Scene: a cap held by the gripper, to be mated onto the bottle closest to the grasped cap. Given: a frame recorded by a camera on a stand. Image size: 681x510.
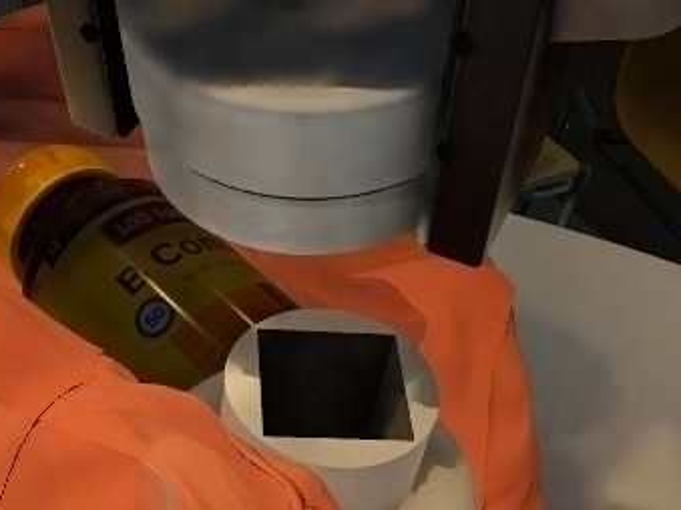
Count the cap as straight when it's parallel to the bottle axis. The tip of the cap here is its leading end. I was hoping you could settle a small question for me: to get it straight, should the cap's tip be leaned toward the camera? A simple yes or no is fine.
Yes

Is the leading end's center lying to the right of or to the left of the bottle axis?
left

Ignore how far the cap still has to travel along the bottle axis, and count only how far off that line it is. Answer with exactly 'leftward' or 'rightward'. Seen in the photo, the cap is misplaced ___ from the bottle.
leftward

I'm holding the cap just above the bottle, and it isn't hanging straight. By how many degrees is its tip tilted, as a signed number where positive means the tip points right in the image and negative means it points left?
6°

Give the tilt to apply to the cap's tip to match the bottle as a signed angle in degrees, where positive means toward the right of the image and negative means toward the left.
-6°

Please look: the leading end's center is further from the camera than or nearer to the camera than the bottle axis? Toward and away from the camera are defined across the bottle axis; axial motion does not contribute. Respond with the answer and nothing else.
further

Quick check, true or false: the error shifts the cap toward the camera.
False

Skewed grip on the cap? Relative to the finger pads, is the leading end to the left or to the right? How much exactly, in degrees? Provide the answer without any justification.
0 deg

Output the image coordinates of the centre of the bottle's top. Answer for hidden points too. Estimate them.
x=333, y=382

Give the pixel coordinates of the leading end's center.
x=309, y=136

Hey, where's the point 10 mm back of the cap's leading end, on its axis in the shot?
x=310, y=59

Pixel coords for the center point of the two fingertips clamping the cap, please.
x=303, y=148

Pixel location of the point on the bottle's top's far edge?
x=344, y=309

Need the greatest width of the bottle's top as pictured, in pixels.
217 px

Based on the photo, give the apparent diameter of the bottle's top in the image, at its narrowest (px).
155 px

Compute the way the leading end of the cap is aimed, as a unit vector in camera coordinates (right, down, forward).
[0.01, 0.52, 0.86]

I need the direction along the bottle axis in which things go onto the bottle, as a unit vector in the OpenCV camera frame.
[-0.12, 0.60, 0.79]

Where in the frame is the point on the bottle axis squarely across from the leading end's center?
x=379, y=178

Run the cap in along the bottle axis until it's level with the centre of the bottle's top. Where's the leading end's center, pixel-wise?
x=278, y=343
